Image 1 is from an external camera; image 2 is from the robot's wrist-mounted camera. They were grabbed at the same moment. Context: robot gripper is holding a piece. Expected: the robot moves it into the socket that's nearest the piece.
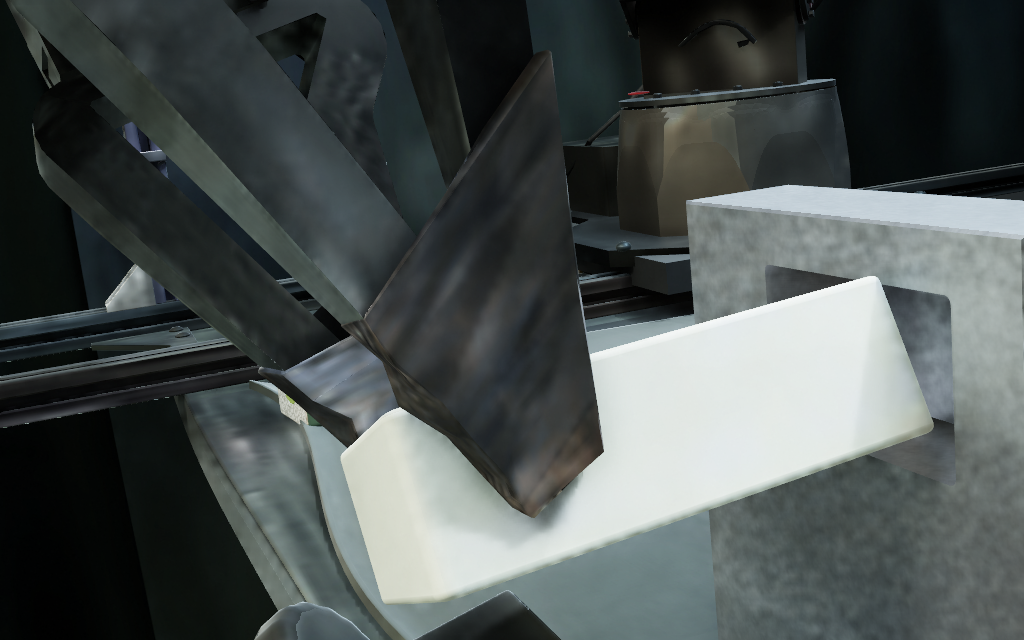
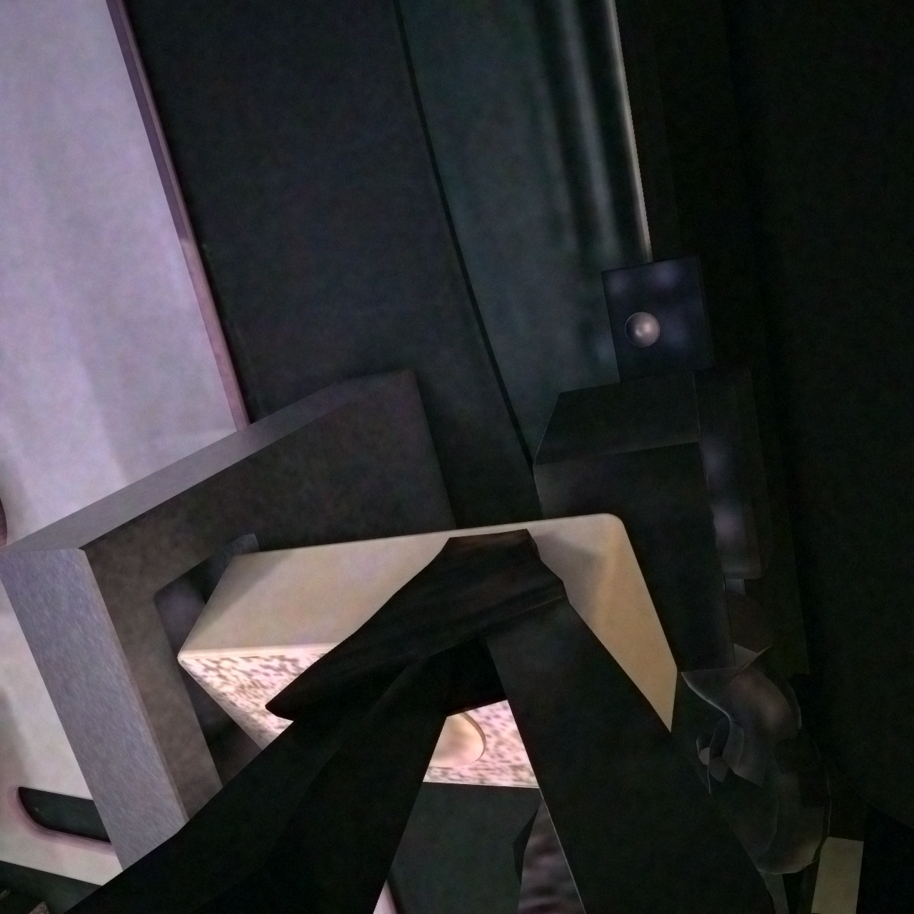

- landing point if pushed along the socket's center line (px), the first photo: (844,374)
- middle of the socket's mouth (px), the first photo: (851,365)
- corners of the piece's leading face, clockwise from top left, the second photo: (229,553), (327,673), (284,775), (170,657)
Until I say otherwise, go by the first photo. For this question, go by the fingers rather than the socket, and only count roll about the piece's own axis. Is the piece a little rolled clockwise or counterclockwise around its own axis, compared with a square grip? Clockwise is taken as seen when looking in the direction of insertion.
counterclockwise
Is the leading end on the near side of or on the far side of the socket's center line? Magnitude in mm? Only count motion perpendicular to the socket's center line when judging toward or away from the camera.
2.0 mm to the far side
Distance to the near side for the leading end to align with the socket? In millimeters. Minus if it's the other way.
2.0
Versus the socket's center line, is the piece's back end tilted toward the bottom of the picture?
yes
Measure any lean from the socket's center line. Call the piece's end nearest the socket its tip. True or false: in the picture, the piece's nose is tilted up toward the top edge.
True
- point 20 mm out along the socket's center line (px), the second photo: (332,665)
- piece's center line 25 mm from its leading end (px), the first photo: (690,422)
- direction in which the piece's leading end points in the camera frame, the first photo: [0.90, -0.23, 0.38]
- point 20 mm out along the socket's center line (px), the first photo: (733,392)
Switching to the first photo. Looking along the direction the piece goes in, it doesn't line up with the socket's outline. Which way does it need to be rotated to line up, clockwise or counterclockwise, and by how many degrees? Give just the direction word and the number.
clockwise 23
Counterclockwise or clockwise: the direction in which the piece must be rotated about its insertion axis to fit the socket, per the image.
clockwise
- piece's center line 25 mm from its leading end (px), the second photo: (376,661)
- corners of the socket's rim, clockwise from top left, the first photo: (764,263), (950,296), (956,488), (774,419)
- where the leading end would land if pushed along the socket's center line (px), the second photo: (250,666)
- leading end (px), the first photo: (836,376)
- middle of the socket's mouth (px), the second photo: (242,663)
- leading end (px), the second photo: (257,666)
